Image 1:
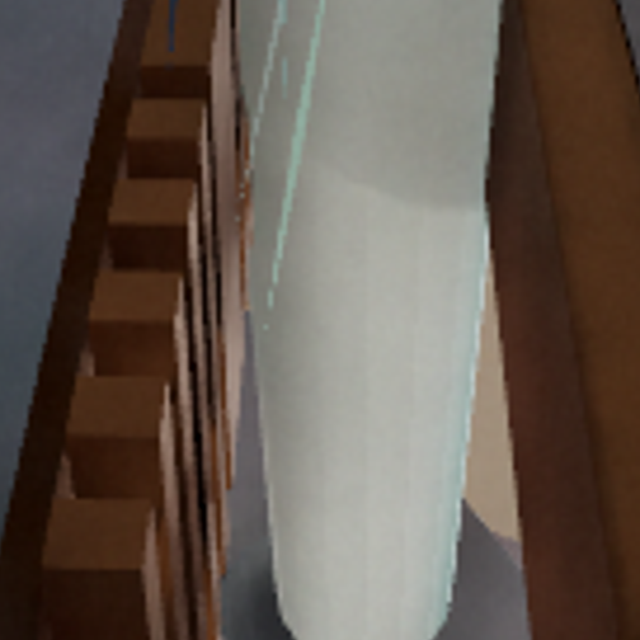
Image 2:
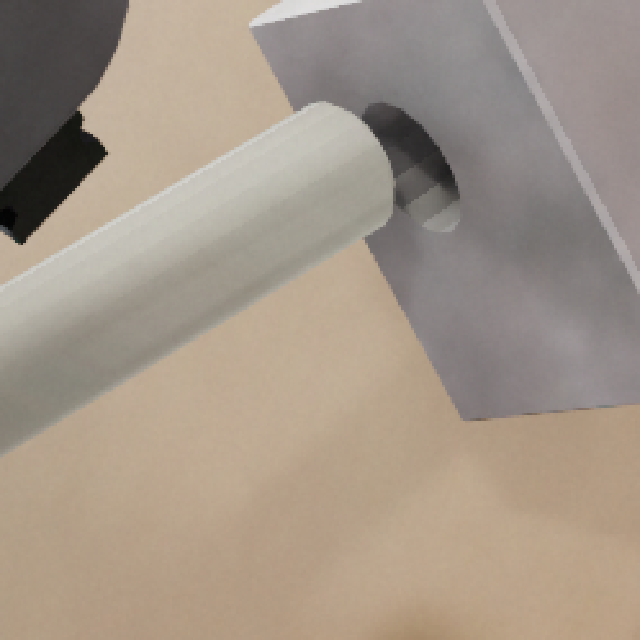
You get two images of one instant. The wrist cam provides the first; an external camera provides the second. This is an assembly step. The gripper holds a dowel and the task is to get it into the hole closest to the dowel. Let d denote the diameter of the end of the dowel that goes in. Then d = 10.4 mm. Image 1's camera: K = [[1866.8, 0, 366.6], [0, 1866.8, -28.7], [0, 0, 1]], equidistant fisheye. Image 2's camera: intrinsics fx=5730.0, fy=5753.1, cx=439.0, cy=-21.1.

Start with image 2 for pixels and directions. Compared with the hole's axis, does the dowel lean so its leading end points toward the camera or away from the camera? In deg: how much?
away, 2°
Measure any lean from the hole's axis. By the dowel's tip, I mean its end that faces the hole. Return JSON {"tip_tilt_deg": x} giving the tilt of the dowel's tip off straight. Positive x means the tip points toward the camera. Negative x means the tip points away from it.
{"tip_tilt_deg": -2}
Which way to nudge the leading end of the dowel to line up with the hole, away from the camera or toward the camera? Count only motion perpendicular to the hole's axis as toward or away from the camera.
toward
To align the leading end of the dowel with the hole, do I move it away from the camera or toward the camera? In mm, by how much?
toward, 2 mm
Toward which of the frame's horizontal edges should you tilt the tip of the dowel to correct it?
Toward the top edge
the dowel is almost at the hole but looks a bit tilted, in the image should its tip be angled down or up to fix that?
its tip should be angled up.
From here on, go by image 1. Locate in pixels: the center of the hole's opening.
[307, 605]
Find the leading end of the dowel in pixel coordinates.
[364, 595]
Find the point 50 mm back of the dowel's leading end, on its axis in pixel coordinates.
[368, 92]
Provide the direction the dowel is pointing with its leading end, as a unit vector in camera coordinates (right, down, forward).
[0.00, 0.67, 0.74]
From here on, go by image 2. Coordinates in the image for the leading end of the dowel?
[357, 158]
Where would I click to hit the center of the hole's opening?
[410, 167]
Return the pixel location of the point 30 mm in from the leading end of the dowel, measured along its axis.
[45, 344]
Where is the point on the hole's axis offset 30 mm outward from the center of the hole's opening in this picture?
[105, 372]
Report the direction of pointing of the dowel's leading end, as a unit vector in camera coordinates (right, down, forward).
[0.75, -0.43, 0.50]
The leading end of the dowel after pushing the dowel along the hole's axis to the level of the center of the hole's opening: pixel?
[379, 144]
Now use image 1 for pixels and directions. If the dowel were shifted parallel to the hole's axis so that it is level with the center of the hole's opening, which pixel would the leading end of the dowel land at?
[364, 611]
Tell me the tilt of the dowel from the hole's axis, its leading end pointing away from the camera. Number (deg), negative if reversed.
3
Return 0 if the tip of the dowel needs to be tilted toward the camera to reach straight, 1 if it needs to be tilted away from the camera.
0
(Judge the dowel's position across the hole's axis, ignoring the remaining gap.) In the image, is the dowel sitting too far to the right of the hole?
Yes
